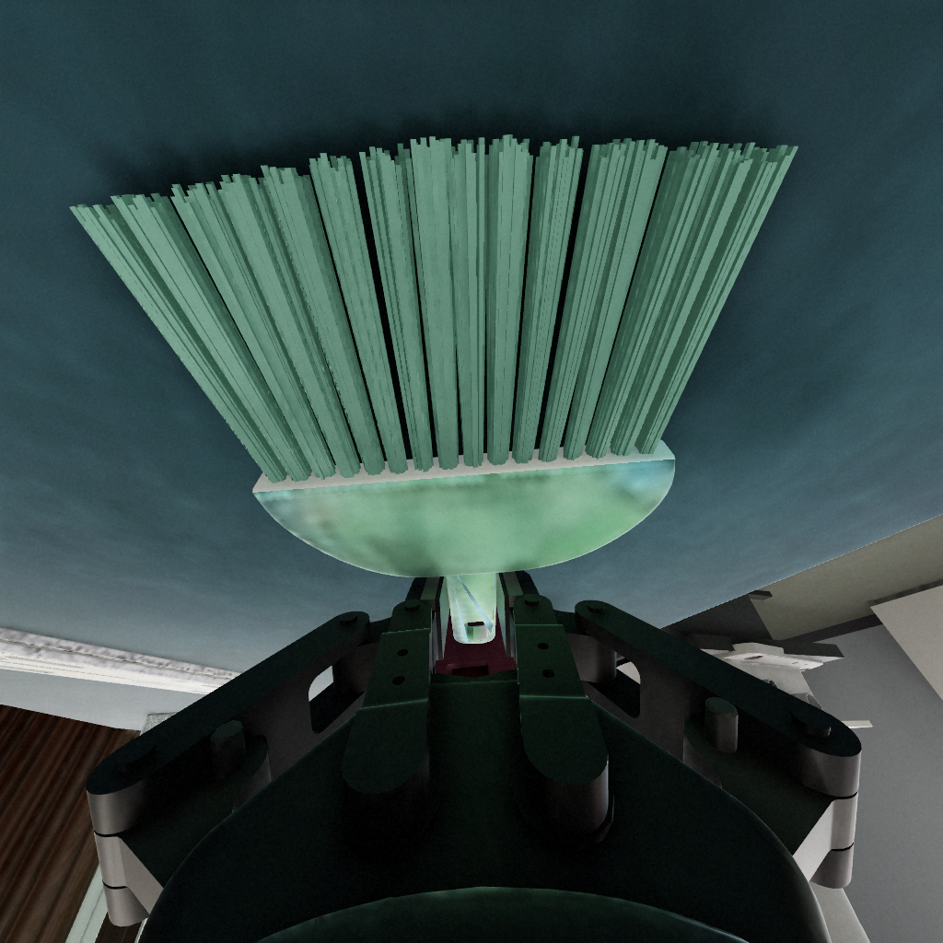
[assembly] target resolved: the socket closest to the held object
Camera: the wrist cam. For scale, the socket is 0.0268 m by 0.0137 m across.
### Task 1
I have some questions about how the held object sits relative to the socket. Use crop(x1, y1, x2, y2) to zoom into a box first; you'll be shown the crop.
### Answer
crop(360, 500, 570, 710)
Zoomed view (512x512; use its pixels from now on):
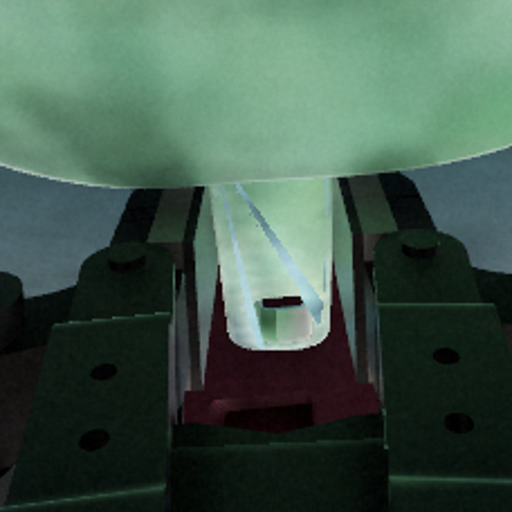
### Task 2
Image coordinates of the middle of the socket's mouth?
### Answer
[260, 426]
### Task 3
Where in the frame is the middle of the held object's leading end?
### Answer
[281, 332]
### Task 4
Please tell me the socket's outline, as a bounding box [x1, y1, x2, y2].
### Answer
[209, 390, 315, 463]
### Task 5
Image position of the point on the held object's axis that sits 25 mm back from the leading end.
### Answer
[278, 280]
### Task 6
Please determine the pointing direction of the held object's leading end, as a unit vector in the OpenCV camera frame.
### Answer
[0.03, 0.74, 0.67]
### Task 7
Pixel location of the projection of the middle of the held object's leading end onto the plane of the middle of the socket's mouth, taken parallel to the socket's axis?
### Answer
[309, 369]
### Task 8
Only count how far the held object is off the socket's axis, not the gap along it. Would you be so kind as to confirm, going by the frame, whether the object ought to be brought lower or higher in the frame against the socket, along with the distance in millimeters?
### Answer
Lower, 12.3 mm
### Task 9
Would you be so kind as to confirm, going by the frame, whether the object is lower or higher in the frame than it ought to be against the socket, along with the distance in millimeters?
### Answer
Higher, 12.3 mm
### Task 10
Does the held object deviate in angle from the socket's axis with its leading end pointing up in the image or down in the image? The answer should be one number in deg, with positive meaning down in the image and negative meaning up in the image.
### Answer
8
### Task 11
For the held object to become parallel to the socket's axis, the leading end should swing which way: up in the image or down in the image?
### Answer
up
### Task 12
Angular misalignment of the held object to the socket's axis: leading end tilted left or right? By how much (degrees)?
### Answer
11° left
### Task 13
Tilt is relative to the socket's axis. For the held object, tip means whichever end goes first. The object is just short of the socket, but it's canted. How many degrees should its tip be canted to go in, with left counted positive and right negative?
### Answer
-11°
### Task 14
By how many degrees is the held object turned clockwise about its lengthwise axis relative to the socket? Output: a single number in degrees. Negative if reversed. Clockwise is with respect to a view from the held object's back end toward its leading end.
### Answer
-1
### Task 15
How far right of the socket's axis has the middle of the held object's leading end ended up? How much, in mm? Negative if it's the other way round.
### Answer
12.7
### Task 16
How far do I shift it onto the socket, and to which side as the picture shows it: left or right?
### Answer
12.7 mm to the left
